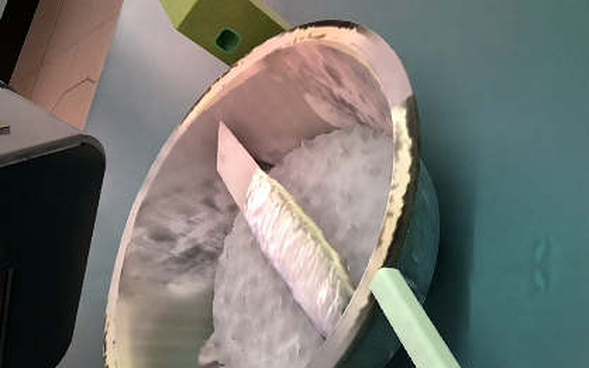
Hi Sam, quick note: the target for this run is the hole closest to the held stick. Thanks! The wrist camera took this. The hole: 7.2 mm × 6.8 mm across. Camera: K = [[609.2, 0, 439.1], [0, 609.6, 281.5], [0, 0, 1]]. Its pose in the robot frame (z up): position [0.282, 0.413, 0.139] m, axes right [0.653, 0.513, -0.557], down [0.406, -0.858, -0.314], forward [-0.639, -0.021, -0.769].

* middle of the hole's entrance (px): (227, 40)
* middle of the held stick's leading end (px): (383, 277)
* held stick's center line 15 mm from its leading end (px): (414, 323)
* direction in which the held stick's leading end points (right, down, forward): [-0.48, -0.64, 0.61]
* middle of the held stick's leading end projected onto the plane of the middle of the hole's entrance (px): (217, 26)
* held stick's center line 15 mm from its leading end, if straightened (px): (413, 324)
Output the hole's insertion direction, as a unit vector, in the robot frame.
[-0.96, 0.29, 0.00]
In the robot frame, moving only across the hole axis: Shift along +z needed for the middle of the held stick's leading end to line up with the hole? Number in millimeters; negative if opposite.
-6
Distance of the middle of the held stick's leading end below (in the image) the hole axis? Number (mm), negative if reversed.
-6
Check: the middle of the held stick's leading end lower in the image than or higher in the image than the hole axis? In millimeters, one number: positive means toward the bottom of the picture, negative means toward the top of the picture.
-6
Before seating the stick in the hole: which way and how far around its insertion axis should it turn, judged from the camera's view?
clockwise 16°
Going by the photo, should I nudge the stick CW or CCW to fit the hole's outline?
Nudge it 16° CW.
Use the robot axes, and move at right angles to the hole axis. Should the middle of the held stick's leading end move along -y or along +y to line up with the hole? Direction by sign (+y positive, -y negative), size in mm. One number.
-2
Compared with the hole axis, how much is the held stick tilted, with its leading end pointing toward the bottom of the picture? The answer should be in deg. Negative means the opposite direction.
0
